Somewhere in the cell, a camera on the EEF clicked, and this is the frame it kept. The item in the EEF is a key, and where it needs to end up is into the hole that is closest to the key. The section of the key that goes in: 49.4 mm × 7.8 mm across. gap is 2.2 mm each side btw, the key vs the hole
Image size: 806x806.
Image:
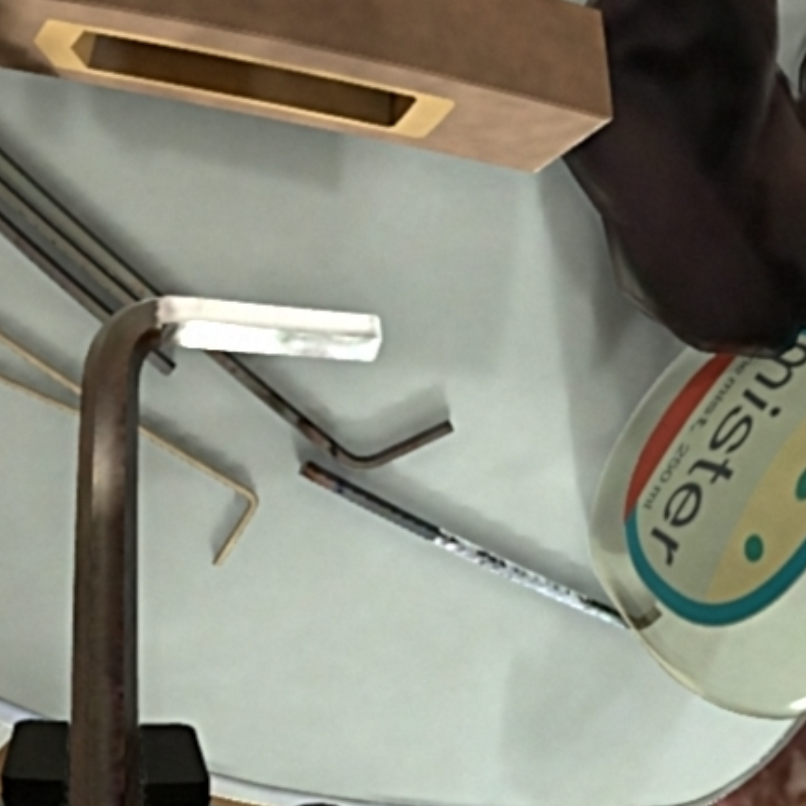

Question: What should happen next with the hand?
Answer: Swing the key's tail end 10.4° left and 18.8° away from the camera, pivoting on its leading end. Roll it 2.3° counterclockwise, as seen from its tail end. Move the key 4.5 mm left and 23.2 mm toward the camera. Then slide it straight in.

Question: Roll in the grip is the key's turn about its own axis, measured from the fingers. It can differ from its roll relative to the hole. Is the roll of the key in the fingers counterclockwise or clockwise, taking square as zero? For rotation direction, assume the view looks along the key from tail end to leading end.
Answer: clockwise

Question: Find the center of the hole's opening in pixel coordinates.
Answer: [241, 79]

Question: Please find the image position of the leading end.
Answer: [235, 300]

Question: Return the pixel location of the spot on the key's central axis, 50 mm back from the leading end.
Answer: [251, 599]

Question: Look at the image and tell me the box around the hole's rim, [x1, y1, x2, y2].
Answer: [70, 33, 416, 126]

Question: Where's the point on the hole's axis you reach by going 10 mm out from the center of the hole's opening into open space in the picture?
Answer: [232, 138]

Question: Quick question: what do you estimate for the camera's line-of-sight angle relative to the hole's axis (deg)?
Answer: 61.8°

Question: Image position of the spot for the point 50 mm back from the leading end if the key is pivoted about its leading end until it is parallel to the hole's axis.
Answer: [186, 590]

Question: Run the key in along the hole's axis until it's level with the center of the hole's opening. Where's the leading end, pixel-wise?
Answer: [259, 142]
